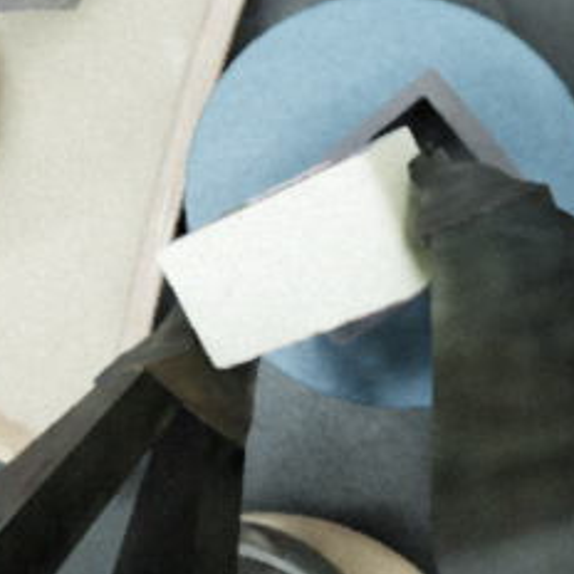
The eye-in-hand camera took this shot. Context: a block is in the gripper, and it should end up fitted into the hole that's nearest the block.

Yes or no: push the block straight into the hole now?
No. Swing the block's rear end 3° right, pivoting on its leading end. Turn it 15° counterclockwise, as seen from its rear end. Shift the block 6 mm right. Then guide it straight in.
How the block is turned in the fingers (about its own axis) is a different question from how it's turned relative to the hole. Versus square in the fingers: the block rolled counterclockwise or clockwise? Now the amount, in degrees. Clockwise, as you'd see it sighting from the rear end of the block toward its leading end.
Clockwise, 1°
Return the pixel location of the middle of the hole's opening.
(382, 216)
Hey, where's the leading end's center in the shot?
(345, 215)
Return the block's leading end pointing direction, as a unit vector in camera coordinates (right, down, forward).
[0.30, -0.27, 0.91]
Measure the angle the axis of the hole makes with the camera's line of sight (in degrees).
17°
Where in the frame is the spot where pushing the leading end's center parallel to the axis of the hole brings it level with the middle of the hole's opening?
(353, 207)
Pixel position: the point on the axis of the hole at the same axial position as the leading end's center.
(376, 224)
